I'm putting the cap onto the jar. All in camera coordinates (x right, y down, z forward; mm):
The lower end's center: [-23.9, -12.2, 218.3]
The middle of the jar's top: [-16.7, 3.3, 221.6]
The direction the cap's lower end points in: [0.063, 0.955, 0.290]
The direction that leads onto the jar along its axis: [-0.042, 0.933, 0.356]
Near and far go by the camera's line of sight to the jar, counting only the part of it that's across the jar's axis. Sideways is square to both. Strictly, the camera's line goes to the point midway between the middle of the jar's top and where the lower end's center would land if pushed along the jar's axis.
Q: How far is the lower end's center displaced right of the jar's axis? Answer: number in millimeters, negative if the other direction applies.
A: -7.6
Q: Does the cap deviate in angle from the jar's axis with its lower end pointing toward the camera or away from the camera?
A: Toward
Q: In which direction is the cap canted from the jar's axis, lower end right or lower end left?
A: Right
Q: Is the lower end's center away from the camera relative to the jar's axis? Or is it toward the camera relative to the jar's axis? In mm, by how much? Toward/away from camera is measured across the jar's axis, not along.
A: Away, 3.1 mm
